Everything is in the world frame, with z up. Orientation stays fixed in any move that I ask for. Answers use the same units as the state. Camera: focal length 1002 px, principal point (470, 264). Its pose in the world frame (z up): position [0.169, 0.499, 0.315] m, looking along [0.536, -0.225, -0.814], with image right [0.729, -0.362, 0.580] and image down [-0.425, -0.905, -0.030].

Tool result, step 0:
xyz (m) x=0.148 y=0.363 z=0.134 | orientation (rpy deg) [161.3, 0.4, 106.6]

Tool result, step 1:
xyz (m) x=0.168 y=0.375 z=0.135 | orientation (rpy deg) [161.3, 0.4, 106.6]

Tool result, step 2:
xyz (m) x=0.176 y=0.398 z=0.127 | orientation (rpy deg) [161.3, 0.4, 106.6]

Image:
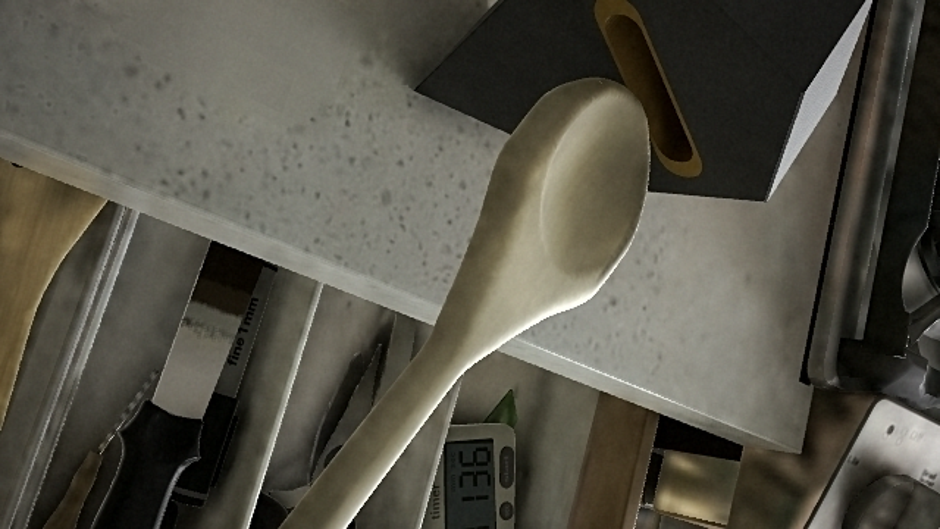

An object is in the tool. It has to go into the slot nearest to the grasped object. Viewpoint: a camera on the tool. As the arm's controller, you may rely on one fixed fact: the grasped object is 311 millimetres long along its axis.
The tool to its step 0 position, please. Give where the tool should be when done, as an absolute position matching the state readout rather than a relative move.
x=0.148 y=0.363 z=0.134
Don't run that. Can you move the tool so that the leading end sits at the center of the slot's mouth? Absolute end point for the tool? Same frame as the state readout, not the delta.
x=0.182 y=0.401 z=0.129
